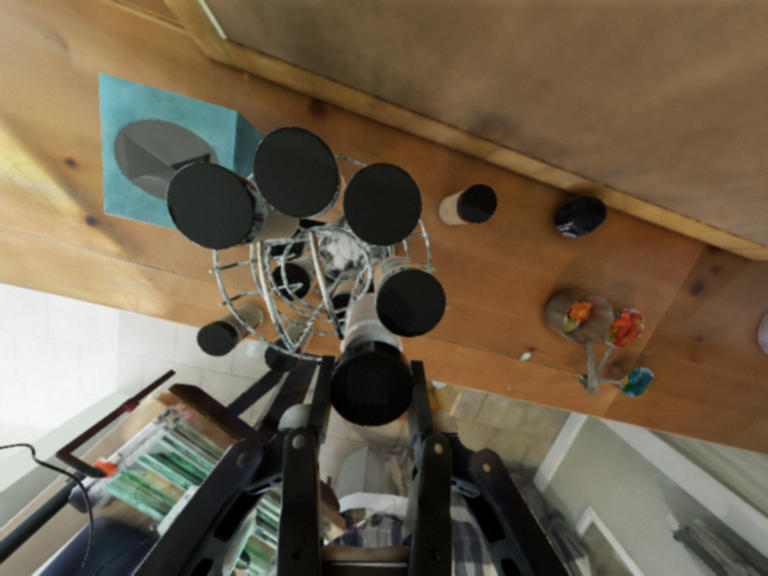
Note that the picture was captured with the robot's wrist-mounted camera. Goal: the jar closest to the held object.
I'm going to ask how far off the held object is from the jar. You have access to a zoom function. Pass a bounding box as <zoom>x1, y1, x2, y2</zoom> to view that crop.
<zoom>290, 290, 440, 440</zoom>
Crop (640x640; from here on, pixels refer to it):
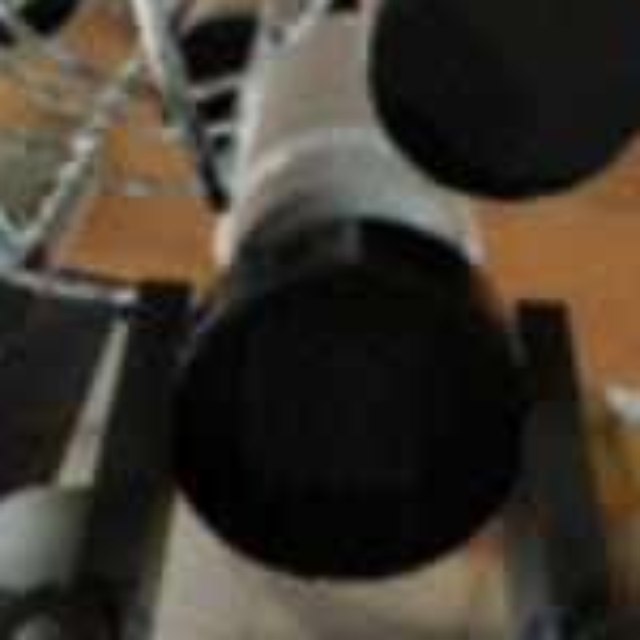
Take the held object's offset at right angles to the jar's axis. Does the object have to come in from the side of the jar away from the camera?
No
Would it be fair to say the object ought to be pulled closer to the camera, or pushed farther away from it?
pushed
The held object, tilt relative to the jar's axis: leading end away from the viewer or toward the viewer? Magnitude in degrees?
1° away
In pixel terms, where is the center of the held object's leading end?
[350, 369]
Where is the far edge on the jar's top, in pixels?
[352, 410]
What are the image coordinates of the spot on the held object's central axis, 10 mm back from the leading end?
[350, 418]
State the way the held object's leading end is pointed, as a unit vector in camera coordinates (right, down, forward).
[-0.05, -0.22, 0.97]
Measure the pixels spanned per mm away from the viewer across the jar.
5.9
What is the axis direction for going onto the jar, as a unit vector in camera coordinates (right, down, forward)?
[-0.06, -0.24, 0.97]
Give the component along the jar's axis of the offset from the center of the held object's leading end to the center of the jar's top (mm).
20.9
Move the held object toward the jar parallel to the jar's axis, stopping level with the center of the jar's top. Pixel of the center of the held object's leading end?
[348, 285]
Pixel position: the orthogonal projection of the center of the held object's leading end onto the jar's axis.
[351, 381]
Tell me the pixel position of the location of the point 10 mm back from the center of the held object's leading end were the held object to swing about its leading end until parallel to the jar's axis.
[351, 420]
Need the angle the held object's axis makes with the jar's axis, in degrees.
1
